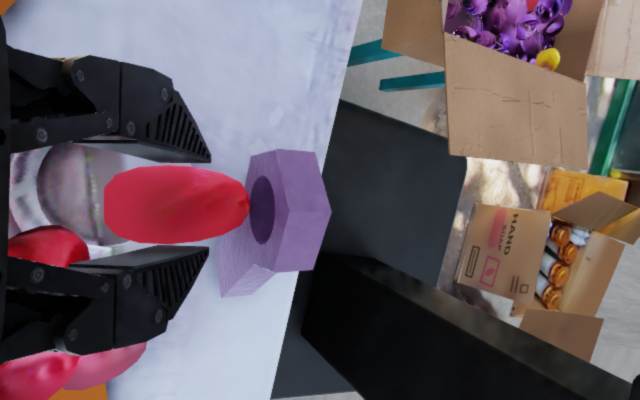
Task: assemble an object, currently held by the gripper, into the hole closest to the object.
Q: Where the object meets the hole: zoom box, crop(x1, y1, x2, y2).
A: crop(70, 100, 330, 360)
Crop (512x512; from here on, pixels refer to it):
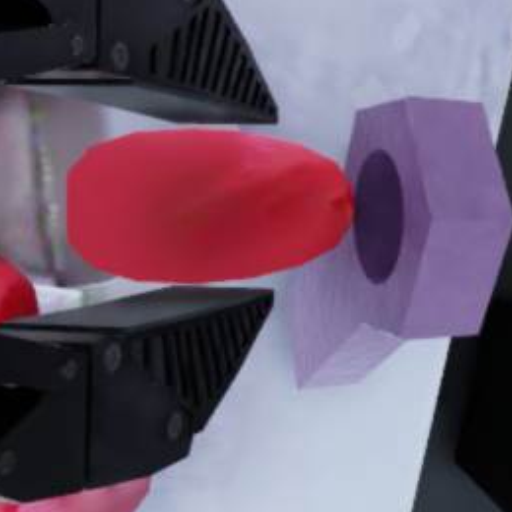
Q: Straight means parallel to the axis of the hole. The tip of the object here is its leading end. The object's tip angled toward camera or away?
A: toward
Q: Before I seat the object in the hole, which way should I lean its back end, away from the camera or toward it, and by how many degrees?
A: Toward the camera, by 6 degrees.
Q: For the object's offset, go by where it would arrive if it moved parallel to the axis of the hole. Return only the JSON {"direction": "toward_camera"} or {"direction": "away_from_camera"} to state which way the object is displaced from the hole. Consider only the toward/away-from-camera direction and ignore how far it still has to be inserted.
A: {"direction": "away_from_camera"}
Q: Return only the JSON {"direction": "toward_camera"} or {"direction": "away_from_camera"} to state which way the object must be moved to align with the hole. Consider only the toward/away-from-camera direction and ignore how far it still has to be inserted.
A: {"direction": "toward_camera"}
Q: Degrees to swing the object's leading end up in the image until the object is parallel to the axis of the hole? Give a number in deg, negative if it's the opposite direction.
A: -1
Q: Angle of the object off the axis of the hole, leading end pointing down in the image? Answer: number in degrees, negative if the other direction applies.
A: -1
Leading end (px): (351, 204)
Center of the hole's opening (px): (376, 216)
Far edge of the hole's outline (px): (353, 215)
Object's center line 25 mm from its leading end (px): (255, 205)
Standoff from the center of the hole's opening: 1.6 mm
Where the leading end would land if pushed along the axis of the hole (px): (356, 204)
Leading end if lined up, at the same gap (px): (370, 216)
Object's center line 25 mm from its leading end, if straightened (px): (257, 203)
